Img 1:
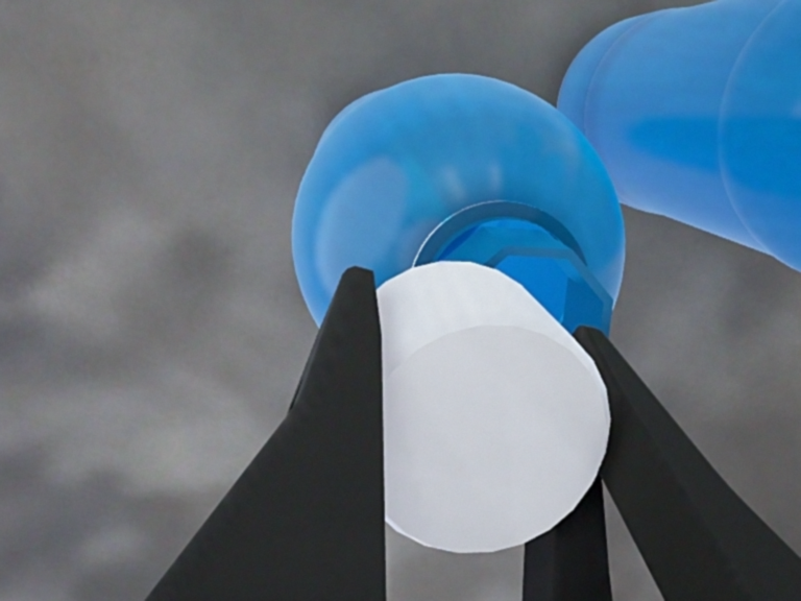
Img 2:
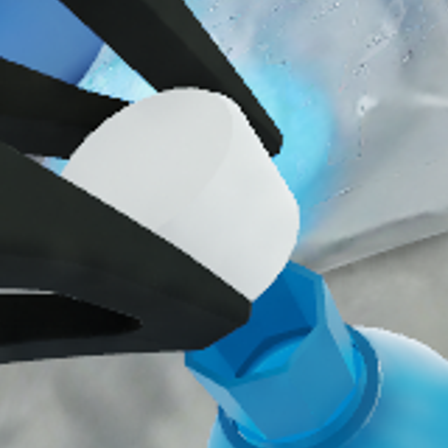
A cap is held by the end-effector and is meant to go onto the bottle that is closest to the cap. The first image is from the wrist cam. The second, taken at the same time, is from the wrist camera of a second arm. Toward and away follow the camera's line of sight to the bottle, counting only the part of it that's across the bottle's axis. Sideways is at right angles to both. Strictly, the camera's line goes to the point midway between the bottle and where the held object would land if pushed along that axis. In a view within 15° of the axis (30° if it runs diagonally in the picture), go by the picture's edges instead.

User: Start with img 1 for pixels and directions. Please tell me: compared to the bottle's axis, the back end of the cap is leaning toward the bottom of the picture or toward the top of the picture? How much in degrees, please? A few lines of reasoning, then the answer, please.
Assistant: Leading end at (447, 368)
20 mm back along its center line: (478, 428)
If it were straight, that would be at (468, 417)
The difference has a component of 11.8 px toward the bottom of the picture
At about 8.06 px/mm, that's 11.8 / 8.06 = 1.5 mm
Its back end leans asin(1.5 / 20) = 4° that way, so its leading end points toward the top of the picture
So: Down, 4 degrees
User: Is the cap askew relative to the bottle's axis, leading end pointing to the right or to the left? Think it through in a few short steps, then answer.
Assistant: Leading end at (447, 368)
20 mm back along its center line: (478, 428)
If it were straight, that would be at (468, 417)
The difference has a component of 11.1 px to the right
At about 8.44 px/mm, that's 11.1 / 8.44 = 1.3 mm
Its back end leans asin(1.3 / 20) = 4° that way, so its leading end points to the left
So: Left
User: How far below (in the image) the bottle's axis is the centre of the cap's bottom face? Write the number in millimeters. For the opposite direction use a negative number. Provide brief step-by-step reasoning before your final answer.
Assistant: Leading end at (447, 368), bottle at (530, 327)
Gap along the axis ≈ 6.5 mm
Pushed straight on, it lands at (441, 355)
Its miss has a component of 26.8 px toward the bottom of the picture
Scale that way ≈ 6.63 px/mm
Offset = 26.8 / 6.63 = 4.0 mm
So: 4.0
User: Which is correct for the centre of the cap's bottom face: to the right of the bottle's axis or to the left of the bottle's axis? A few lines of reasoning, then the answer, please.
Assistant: Leading end at (447, 368), bottle at (530, 327)
Gap along the axis ≈ 6.5 mm
Pushed straight on, it lands at (441, 355)
Its miss has a component of 87.9 px to the left
Scale that way ≈ 6.79 px/mm
Offset = 87.9 / 6.79 = 12.9 mm
So: Left
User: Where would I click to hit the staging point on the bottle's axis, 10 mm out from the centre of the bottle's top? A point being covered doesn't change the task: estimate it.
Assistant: (546, 345)
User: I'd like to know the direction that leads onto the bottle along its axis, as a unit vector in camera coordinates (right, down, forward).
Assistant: [-0.07, -0.21, 0.97]
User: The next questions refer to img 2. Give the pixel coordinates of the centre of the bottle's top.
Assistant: (253, 318)
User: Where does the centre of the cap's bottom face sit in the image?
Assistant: (208, 246)
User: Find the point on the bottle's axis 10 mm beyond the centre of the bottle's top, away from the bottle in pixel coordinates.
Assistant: (231, 284)
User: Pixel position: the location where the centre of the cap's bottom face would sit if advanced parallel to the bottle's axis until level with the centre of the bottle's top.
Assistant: (222, 268)
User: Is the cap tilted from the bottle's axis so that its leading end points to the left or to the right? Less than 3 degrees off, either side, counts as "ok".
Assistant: Right
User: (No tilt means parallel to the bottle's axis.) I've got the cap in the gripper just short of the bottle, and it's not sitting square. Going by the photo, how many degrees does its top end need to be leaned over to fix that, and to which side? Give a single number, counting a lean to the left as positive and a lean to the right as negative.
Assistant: -5°
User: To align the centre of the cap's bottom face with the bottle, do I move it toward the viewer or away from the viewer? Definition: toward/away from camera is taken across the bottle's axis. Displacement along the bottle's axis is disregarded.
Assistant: Toward
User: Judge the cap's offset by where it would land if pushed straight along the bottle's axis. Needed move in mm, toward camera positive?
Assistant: 13.6 mm
